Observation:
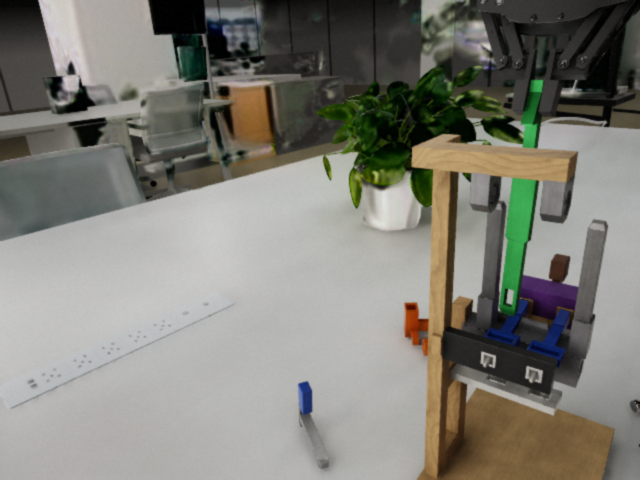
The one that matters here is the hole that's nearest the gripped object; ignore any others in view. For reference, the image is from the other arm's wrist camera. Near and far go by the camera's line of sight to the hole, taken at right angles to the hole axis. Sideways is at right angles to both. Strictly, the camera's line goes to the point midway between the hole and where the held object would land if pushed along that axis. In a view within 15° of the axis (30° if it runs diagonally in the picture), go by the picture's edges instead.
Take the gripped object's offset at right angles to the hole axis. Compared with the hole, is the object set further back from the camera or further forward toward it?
Further back

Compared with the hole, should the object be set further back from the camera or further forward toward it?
Further forward

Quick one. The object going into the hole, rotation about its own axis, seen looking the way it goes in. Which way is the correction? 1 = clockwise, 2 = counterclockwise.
2

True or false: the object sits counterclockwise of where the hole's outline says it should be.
False.

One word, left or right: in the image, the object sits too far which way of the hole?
right

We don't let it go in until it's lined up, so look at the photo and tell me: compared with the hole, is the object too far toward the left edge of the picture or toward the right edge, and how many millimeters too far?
Toward the right edge, 2.5 mm

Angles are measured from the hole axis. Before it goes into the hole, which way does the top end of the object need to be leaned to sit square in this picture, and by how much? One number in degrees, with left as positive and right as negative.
2°

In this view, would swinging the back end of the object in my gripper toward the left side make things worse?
No

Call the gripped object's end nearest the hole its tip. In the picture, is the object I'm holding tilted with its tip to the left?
Yes

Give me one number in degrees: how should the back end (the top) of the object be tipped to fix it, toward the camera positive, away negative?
+6°

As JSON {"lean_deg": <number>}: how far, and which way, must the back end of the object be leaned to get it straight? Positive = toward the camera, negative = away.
{"lean_deg": 6}

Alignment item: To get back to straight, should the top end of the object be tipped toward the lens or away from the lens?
The top end should be tipped 6° toward the lens.
